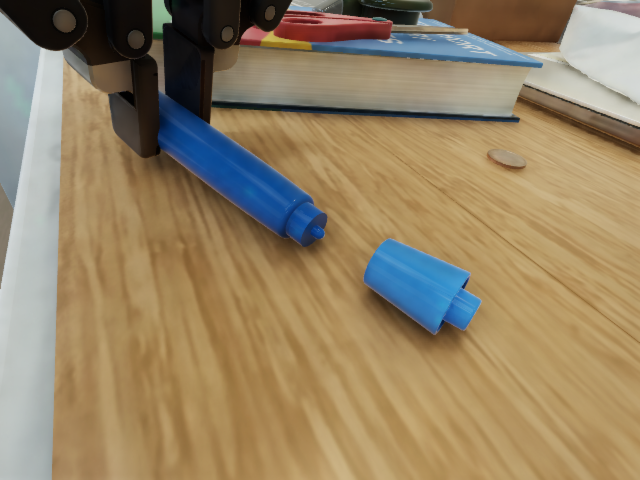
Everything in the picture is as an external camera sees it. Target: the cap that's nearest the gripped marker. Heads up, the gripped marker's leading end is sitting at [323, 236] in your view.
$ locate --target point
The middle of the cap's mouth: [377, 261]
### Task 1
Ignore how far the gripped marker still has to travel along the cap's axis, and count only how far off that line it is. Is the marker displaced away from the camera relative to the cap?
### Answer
Yes

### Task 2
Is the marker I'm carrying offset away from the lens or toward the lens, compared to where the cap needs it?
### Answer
It's offset away from the lens.

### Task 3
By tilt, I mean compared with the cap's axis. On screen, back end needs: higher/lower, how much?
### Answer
Lower, 5.1°

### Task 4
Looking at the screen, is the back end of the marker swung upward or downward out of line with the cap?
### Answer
upward

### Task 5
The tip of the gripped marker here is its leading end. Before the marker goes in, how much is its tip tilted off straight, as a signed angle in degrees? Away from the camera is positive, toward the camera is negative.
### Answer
+3.0°
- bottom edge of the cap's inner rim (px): [365, 281]
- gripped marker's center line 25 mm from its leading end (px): [266, 195]
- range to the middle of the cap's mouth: 10.2 cm
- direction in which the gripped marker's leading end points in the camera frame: [0.75, 0.55, -0.37]
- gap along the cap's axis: 19.3 mm
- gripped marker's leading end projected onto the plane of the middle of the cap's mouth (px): [377, 268]
